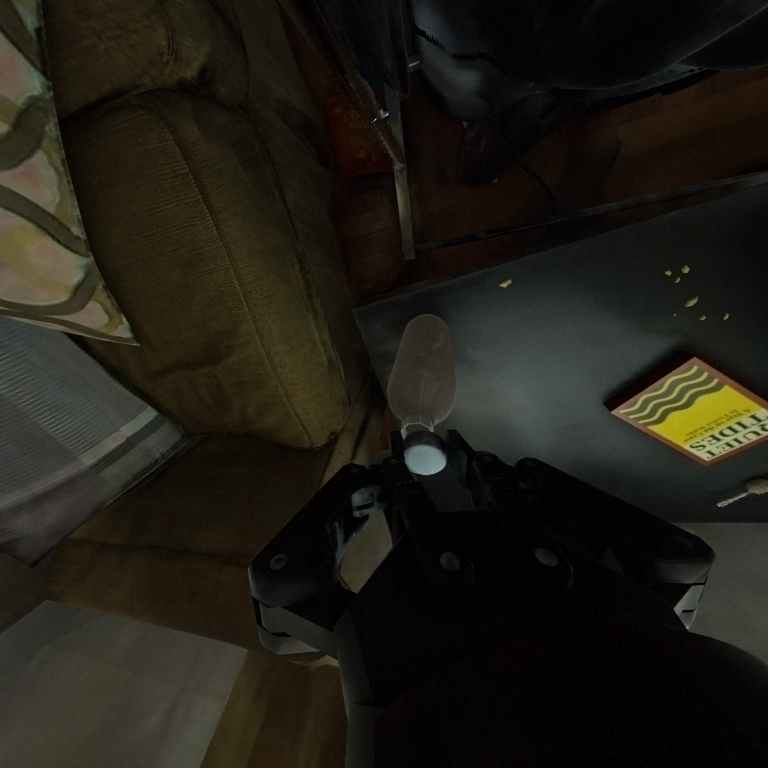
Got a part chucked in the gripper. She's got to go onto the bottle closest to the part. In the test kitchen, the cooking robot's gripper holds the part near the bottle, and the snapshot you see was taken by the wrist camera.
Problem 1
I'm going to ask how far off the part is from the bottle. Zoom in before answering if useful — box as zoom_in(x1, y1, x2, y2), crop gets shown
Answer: zoom_in(370, 380, 470, 480)
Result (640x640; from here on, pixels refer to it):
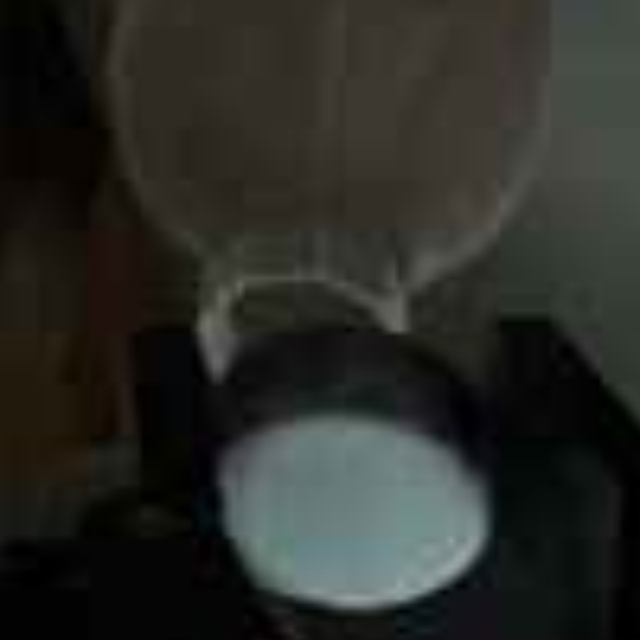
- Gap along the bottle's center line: 11.6 mm
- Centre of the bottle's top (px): [301, 347]
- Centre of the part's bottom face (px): [344, 424]
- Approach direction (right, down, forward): [0.17, -0.54, 0.82]
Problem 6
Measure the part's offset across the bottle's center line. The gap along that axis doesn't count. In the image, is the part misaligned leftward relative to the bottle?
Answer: No
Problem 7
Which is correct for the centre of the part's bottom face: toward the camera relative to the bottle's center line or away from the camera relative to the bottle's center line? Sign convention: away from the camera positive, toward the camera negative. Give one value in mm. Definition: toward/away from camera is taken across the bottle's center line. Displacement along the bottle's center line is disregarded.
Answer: -0.6
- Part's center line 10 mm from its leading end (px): [342, 493]
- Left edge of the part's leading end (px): [207, 410]
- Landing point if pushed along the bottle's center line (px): [348, 348]
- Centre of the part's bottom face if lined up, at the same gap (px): [295, 422]
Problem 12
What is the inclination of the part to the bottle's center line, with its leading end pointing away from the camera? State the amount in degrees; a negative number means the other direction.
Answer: 3
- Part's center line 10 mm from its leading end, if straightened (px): [341, 496]
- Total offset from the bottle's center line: 5.4 mm
